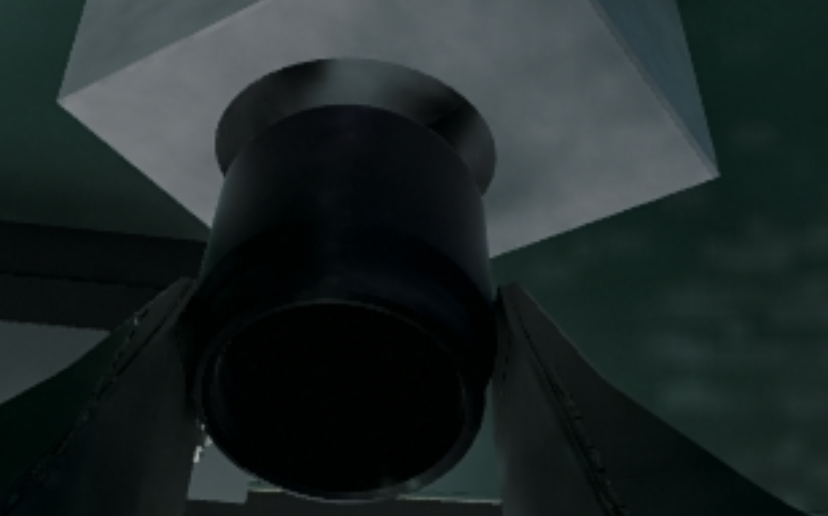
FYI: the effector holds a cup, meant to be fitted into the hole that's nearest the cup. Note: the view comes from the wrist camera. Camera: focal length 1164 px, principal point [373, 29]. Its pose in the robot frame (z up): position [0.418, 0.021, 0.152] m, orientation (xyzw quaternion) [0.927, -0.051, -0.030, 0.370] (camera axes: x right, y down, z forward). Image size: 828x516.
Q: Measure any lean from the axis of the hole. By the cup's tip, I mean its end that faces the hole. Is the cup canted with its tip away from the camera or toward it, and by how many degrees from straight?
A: Tip away from the camera, 15.4°
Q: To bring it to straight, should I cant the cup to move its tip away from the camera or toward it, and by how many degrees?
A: Tip toward the camera, 15.4°
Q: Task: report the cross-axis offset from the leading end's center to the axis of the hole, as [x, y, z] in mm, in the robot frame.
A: [1.0, 5.7, 0.0]
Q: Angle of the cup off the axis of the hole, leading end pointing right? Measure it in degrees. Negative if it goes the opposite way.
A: 0.7
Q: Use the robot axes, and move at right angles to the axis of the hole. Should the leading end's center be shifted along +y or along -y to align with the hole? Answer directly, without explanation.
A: +y
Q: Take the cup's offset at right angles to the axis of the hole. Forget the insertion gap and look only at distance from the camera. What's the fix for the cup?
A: Move it toward the camera.
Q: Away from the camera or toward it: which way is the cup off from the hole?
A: away
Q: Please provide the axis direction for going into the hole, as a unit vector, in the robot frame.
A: [0.00, 0.00, -1.00]
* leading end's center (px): [352, 214]
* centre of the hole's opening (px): [355, 158]
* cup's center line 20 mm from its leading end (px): [346, 310]
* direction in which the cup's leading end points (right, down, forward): [0.02, -0.47, 0.88]
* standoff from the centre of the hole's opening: 5.4 mm
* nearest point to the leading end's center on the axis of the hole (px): [354, 188]
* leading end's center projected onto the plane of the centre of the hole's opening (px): [353, 184]
